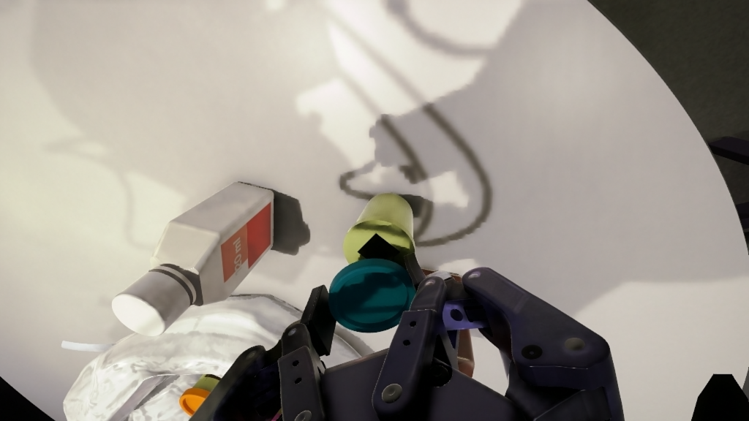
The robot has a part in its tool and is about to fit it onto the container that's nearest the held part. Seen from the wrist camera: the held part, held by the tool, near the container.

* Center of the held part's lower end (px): [371, 293]
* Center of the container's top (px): [378, 251]
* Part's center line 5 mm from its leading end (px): [372, 299]
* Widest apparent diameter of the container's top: 73 px
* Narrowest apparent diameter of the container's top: 59 px
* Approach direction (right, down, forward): [0.17, -0.45, 0.88]
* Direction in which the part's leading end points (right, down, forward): [-0.10, -0.45, 0.89]
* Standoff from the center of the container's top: 19.9 mm
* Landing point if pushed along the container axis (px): [377, 272]

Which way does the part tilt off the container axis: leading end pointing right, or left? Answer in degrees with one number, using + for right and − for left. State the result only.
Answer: -15

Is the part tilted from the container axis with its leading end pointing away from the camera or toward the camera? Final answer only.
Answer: Away

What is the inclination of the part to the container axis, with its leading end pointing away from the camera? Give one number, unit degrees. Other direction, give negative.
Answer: 4

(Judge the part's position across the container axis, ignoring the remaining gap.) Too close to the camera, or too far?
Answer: Too far.

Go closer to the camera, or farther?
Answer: Closer.
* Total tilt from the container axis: 15°
